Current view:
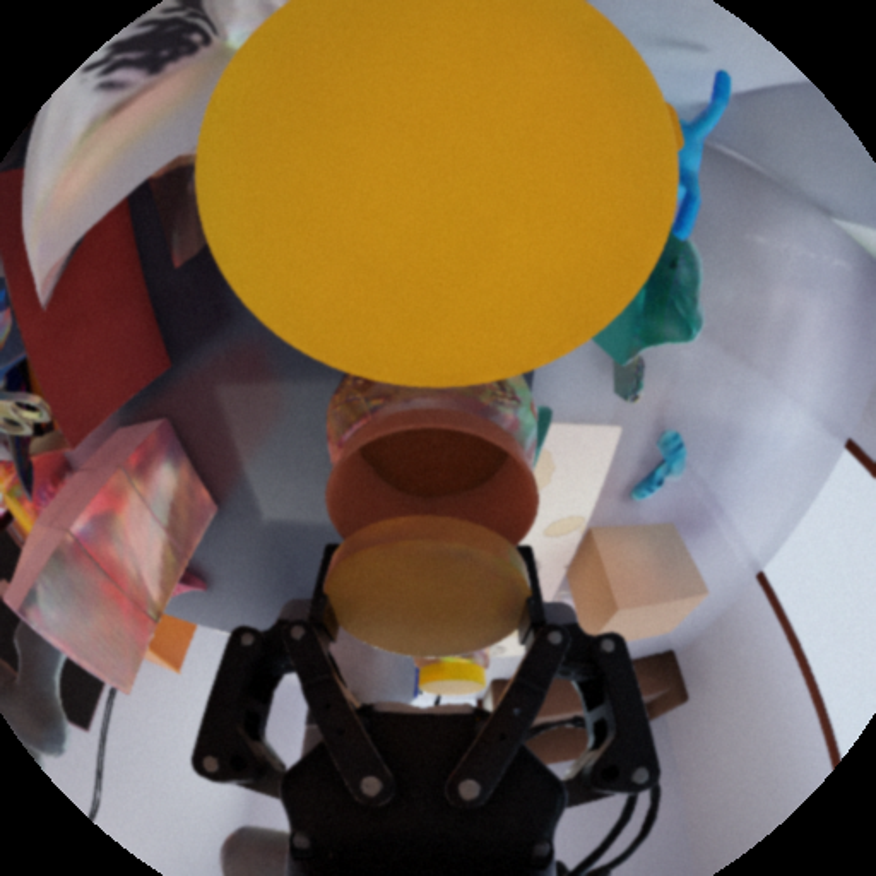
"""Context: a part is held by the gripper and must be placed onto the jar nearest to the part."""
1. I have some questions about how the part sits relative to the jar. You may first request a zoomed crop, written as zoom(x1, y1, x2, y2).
zoom(220, 290, 660, 730)
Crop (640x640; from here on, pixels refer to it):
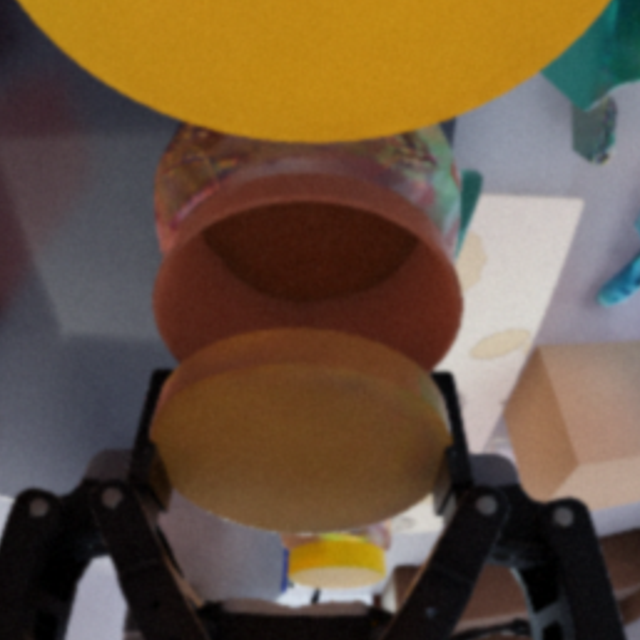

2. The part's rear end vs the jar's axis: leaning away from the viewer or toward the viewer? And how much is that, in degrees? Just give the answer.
toward, 6°

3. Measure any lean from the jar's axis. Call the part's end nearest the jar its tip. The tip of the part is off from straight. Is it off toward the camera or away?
away

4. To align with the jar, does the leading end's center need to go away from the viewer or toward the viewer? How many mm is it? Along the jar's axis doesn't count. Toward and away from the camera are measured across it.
toward, 34.3 mm
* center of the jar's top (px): (307, 327)
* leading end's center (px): (301, 436)
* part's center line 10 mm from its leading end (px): (300, 465)
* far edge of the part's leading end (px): (299, 506)
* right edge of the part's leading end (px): (443, 436)
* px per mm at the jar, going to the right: 4.2
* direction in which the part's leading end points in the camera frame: [0.01, -0.47, 0.88]
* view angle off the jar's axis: 47°
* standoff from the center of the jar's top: 9.2 mm
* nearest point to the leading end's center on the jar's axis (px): (306, 357)
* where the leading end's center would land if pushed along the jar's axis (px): (302, 409)
